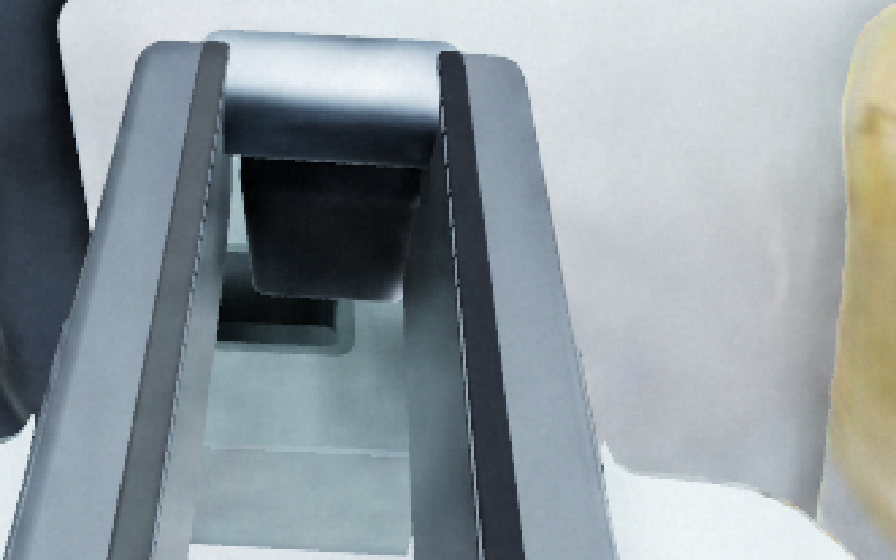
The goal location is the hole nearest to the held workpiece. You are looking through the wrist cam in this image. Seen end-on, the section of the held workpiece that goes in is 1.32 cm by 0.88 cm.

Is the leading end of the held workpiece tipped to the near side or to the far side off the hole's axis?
far side
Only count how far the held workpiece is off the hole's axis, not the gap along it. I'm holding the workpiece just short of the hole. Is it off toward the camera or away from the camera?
It's off toward the camera.
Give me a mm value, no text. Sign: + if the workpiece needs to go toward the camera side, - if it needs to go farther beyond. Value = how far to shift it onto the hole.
-4.0
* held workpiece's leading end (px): [328, 261]
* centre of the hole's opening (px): [268, 296]
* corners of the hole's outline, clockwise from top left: [203, 250], [342, 256], [340, 347], [189, 340]
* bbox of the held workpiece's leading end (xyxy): [249, 215, 404, 310]
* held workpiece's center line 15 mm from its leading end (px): [332, 157]
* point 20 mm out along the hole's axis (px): [261, 173]
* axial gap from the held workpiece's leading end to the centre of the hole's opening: 1.26 cm
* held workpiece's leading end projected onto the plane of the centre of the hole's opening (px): [326, 332]
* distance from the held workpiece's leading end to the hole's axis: 0.69 cm
